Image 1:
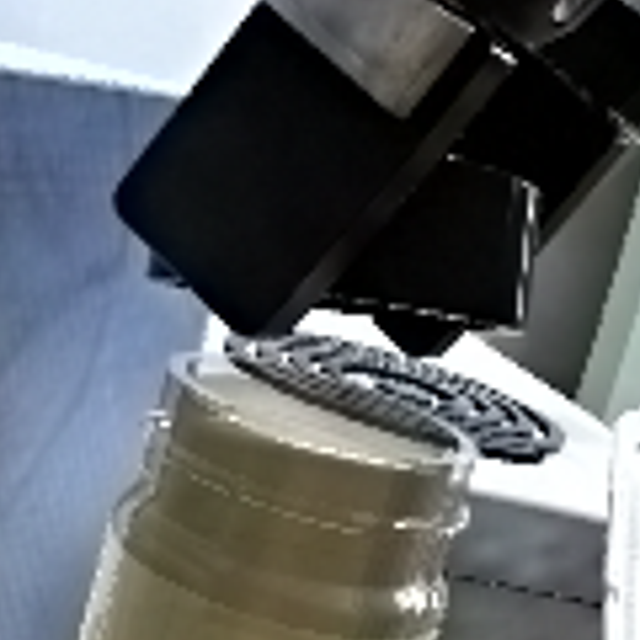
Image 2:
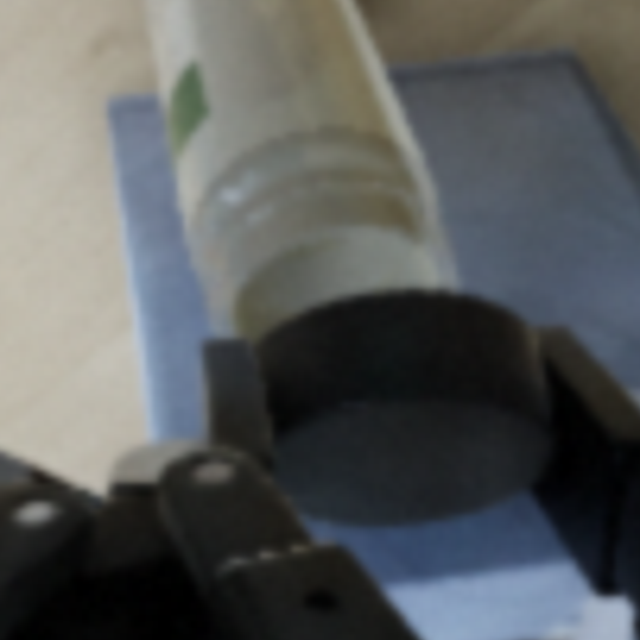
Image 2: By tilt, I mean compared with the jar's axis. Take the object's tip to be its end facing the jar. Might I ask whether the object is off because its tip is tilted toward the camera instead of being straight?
Yes

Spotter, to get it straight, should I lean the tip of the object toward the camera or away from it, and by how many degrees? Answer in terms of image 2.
Away from the camera, 9°

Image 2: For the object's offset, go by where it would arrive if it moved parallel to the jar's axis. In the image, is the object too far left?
No

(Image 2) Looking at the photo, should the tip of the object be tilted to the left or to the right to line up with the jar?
To the left.

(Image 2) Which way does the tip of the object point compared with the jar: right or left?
Right

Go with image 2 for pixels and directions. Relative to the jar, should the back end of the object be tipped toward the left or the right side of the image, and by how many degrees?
Toward the right side, 9 degrees
